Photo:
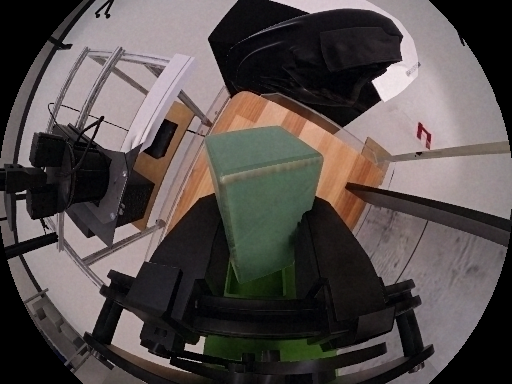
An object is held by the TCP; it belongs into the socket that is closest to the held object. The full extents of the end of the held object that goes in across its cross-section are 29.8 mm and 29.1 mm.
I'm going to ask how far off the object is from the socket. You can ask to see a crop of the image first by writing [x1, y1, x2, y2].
[160, 130, 390, 360]
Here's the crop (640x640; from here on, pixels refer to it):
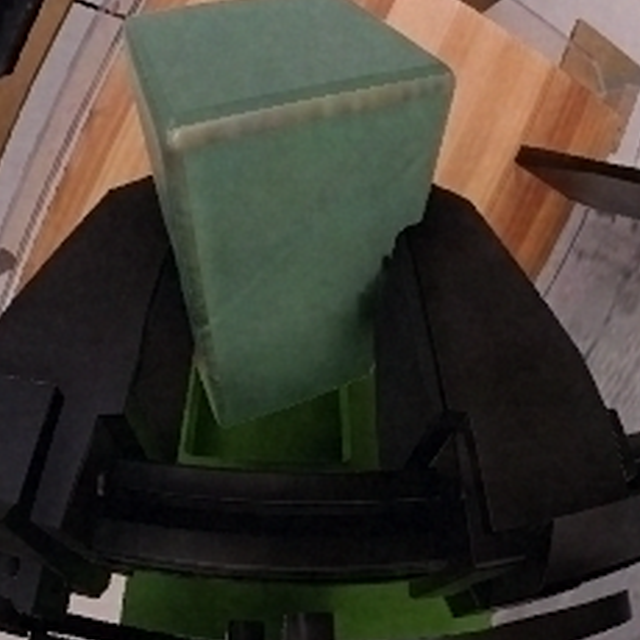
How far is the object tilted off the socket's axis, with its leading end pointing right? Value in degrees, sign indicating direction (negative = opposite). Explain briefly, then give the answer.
Leading end at [271, 343]
50 mm back along its center line: [270, 120]
If it were straight, that would be at [278, 111]
The difference has a component of 8.4 px left
At about 8.18 px/mm, that's 8.4 / 8.18 = 1.0 mm
Its tail end leans asin(1.0 / 50) = 1° that way, so its leading end points right
Final answer: +1
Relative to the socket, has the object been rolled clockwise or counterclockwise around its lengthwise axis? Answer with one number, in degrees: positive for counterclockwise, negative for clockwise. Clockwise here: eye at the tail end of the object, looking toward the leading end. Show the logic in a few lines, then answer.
Across its leading end, its midline runs from [196, 366] to [340, 318]
Matched to the socket, that would run from [194, 339] to [348, 343]
So it's rolled about 23° counterclockwise
Final answer: +23
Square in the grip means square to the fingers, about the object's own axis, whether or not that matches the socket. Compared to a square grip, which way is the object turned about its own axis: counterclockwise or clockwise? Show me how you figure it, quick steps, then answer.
Across its leading end, its midline runs from [196, 366] to [340, 318]
Square in the fingers, that would run from [194, 338] to [348, 344]
So it's rolled about 24° counterclockwise
Final answer: counterclockwise
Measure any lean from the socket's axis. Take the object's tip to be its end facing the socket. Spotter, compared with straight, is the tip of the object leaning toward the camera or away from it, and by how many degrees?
Away from the camera, 3°
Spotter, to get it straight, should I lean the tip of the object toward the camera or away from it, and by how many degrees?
Toward the camera, 3°
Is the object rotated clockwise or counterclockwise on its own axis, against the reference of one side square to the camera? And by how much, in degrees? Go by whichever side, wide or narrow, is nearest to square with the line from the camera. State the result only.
counterclockwise, 21°
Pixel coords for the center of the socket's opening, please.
[270, 391]
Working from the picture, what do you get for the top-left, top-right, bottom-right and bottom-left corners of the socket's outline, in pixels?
[202, 327], [343, 332], [351, 461], [183, 454]
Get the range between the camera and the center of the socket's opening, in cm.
11.3 cm
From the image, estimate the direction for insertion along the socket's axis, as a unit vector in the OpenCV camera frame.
[-0.01, 0.80, 0.59]
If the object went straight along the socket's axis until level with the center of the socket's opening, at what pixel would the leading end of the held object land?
[269, 390]
